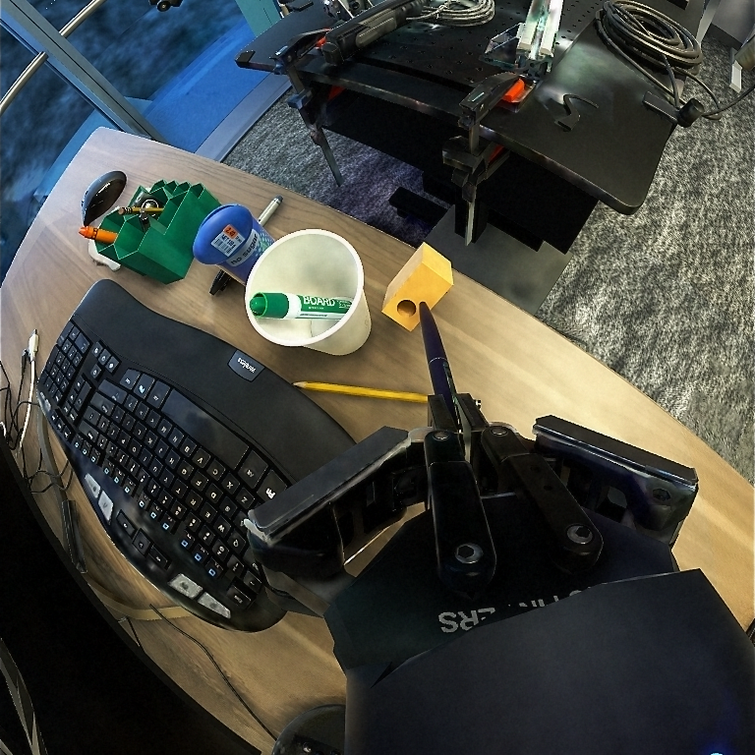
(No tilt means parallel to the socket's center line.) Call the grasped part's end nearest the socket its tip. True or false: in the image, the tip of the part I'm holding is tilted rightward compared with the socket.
False
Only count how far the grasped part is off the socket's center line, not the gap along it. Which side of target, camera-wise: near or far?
Near.
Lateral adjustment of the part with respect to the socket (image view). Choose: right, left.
Left
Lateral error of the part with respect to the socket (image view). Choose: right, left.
Right
